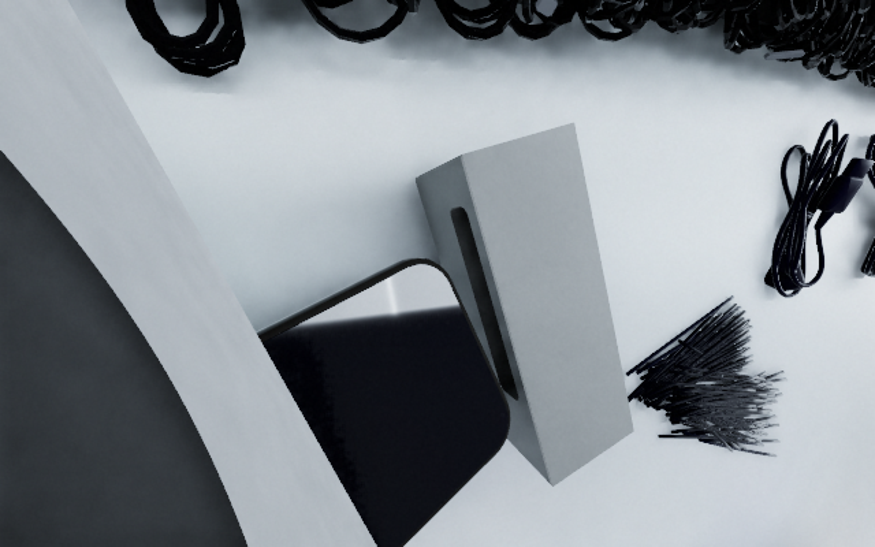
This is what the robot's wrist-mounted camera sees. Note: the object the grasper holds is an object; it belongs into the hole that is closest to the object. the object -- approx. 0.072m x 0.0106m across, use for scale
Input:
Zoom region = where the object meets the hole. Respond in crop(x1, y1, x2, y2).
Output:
crop(250, 30, 710, 490)
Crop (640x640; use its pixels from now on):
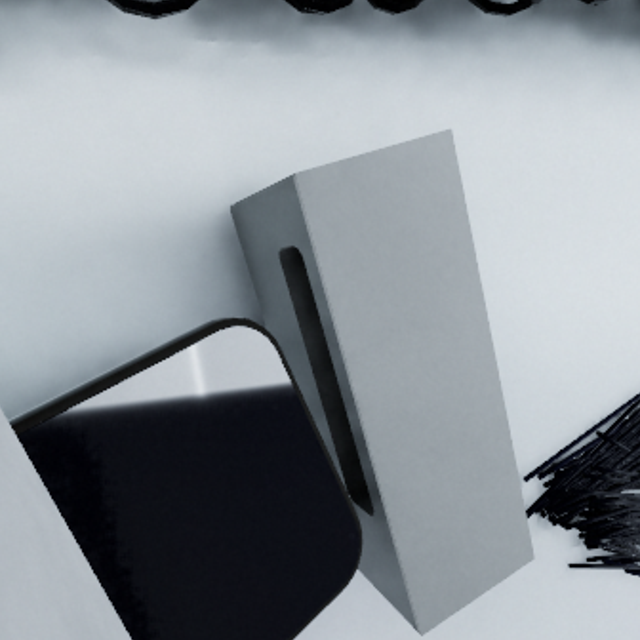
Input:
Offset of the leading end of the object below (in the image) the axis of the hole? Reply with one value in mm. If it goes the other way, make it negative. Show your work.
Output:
Leading end at (312,431), hole at (327,387)
Gap along the axis ≈ 9.3 mm
Pushed straight in, it lands at (343,416)
Its miss has a component of 33.1 px down in the image
Scale that way ≈ 3.96 px/mm
Offset = 33.1 / 3.96 = 8.4 mm
=> +8.4
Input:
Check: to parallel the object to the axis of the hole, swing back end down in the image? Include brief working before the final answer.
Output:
Leading end at (312,431)
50 mm back along its center line: (131,562)
If it were straight, that would be at (115,525)
The difference has a component of 37.5 px down in the image
At about 4.99 px/mm, that's 37.5 / 4.99 = 7.5 mm
Its back end leans asin(7.5 / 50) = 9° that way, so its leading end points up in the image
=> no
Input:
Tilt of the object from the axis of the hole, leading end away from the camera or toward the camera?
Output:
away
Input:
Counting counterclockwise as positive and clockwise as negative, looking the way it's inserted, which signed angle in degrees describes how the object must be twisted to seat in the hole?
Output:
-8°
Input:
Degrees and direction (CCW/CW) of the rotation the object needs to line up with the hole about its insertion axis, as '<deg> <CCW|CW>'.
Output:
8 CW
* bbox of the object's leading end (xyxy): [254, 324, 369, 534]
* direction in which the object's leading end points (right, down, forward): [0.77, -0.43, 0.47]
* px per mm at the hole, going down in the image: 3.9
